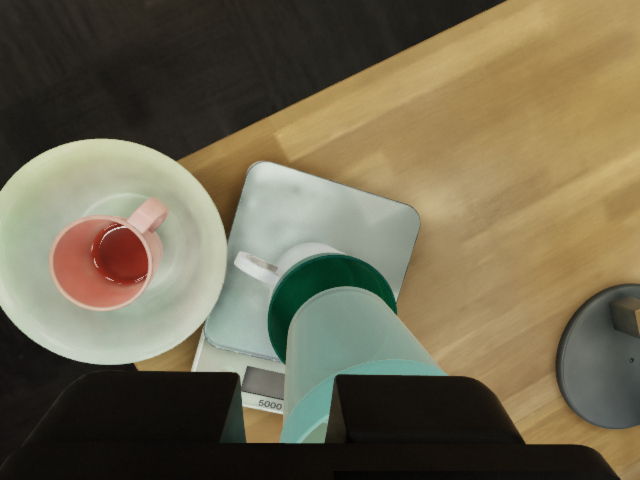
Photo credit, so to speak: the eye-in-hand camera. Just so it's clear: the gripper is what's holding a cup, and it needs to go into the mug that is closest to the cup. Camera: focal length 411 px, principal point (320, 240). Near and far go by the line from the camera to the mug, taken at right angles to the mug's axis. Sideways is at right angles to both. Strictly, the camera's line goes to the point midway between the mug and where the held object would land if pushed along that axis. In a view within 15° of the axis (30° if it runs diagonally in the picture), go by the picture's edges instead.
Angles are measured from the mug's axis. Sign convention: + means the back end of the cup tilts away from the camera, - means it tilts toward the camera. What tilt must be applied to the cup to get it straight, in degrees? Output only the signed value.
-15
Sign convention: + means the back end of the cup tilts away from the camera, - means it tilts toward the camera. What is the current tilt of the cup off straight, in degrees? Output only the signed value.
+15
